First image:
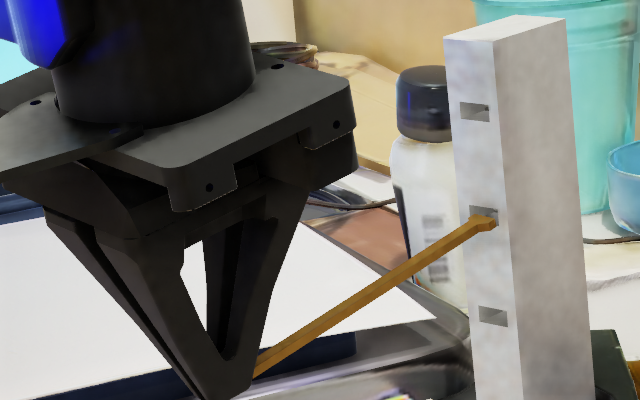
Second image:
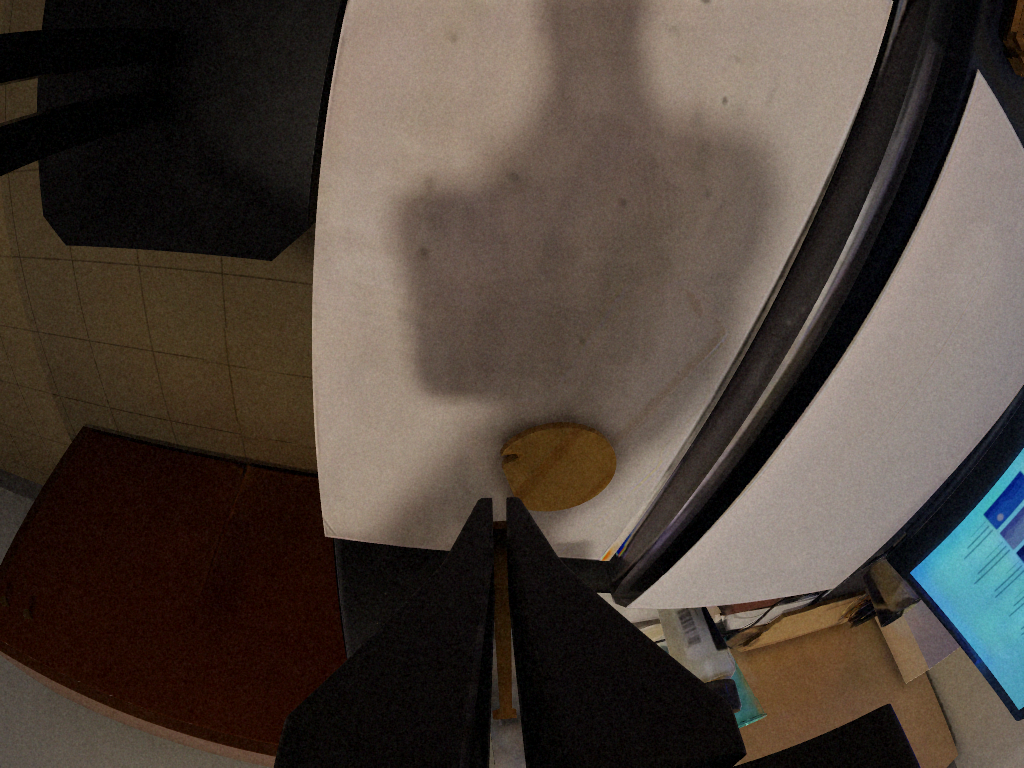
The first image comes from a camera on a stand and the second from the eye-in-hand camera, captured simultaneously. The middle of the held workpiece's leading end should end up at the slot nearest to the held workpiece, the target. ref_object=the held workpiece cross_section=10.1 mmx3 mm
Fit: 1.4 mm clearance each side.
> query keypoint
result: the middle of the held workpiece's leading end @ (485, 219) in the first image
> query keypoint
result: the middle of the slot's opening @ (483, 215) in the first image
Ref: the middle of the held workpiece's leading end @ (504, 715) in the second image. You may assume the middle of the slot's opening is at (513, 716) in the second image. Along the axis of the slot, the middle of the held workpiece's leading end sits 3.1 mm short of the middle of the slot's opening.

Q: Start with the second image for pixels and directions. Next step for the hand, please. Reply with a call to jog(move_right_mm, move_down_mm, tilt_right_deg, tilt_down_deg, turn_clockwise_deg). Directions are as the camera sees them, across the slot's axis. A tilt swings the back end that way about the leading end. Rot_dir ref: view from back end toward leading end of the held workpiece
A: jog(3.5, -0.2, -4, 13, -1)

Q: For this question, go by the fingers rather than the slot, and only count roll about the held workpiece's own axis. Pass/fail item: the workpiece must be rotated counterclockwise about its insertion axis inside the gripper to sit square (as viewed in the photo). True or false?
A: False
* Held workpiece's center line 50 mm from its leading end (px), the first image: (376, 290)
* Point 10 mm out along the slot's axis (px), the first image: (463, 223)
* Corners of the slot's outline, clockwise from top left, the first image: (468, 204), (497, 209), (499, 226), (470, 221)
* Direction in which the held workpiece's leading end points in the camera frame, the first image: [0.74, -0.45, 0.51]
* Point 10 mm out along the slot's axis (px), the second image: (512, 712)
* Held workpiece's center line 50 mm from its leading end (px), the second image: (502, 658)
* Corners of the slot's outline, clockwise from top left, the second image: (497, 712), (528, 708), (530, 720), (499, 724)
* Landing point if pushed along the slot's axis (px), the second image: (505, 717)
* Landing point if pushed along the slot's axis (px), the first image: (491, 217)
